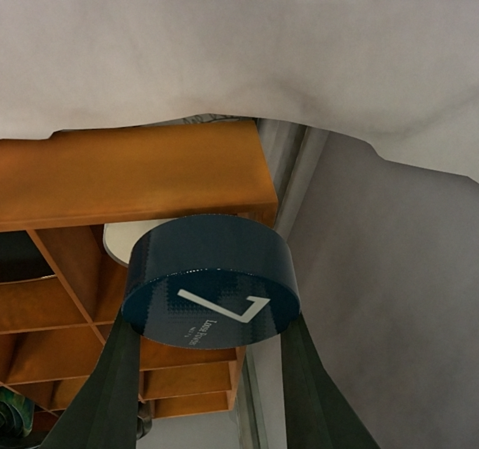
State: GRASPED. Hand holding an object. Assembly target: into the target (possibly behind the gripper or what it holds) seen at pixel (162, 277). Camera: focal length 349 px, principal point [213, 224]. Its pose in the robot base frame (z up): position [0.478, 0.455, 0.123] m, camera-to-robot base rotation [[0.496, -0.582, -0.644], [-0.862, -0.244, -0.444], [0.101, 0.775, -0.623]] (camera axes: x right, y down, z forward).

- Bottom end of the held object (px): [210, 266]
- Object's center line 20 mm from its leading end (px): [211, 317]
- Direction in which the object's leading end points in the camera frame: [-0.02, -0.77, 0.64]

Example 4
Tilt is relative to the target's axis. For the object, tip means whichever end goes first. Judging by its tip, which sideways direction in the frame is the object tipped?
Right

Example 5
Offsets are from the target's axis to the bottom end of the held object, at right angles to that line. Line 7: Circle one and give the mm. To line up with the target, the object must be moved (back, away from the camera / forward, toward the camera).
Back, away from the camera, 26.6 mm

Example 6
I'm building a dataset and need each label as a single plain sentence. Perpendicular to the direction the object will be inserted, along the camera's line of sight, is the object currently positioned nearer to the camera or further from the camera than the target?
It is positioned nearer to the camera.

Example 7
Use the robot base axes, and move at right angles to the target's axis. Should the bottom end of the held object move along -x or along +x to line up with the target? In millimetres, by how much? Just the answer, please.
-x, 32.6 mm

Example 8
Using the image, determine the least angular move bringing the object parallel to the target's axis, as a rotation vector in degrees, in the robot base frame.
[4, 2, 0]

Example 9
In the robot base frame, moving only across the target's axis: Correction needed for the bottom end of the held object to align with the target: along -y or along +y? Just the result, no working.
+y

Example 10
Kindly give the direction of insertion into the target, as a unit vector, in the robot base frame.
[0.00, 0.00, -1.00]

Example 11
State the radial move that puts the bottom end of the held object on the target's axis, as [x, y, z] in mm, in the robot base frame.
[-32.6, 4.6, 0.0]
